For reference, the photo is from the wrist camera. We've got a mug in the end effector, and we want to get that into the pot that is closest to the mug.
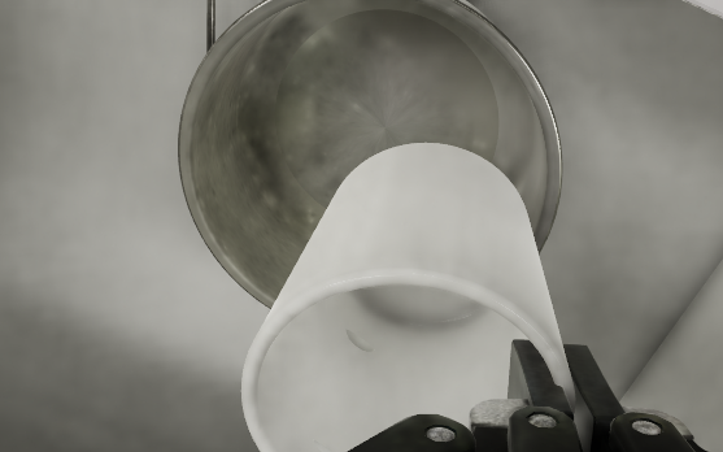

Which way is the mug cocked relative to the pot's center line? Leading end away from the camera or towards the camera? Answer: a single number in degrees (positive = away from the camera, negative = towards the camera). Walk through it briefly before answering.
Leading end at (427, 239)
50 mm back along its center line: (415, 328)
If it were straight, that would be at (415, 326)
The difference has a component of 2.0 px away from the camera
At about 3.29 px/mm, that's 2.0 / 3.29 = 0.6 mm
Its tail end leans asin(0.6 / 50) = 1° that way, so its leading end points towards the camera
So: -1
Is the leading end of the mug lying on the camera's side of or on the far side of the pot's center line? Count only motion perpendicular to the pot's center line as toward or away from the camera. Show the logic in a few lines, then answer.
Leading end at (427, 239), pot at (365, 182)
Gap along the axis ≈ 4.3 mm
Pushed straight in, it lands at (427, 233)
Its miss has a component of 35.3 px away from the camera
Scale that way ≈ 2.88 px/mm
Offset = 35.3 / 2.88 = 12.3 mm
So: far side
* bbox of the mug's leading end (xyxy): [327, 141, 530, 324]
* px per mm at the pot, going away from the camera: 3.0
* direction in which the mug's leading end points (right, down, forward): [0.10, -0.48, 0.87]
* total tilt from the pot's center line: 1°
